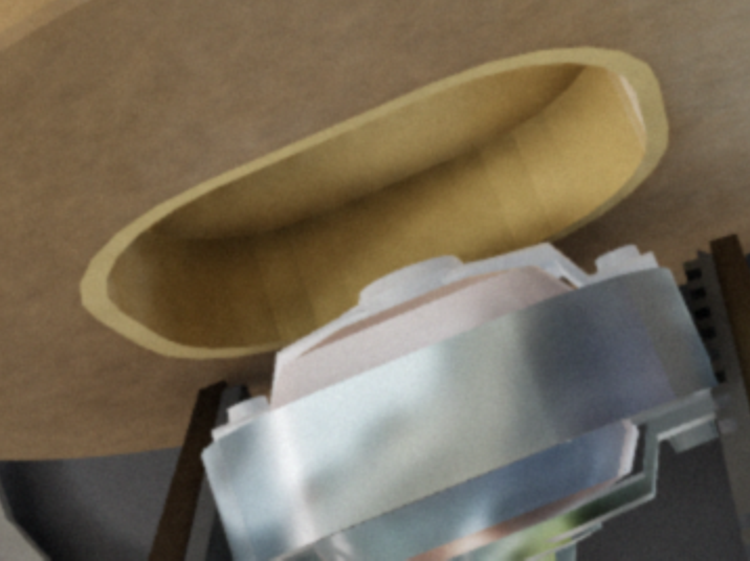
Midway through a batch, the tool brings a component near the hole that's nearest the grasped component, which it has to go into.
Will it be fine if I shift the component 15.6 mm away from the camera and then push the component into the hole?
No. That move goes the wrong way. Swing the component's rear end 10 degrees towards the camera, pivoting on its leading end. Shift the component 15.6 mm towards the camera. Then guide it straight in.
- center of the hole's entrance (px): (388, 221)
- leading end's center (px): (408, 275)
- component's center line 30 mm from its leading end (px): (498, 512)
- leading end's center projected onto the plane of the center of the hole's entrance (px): (403, 263)
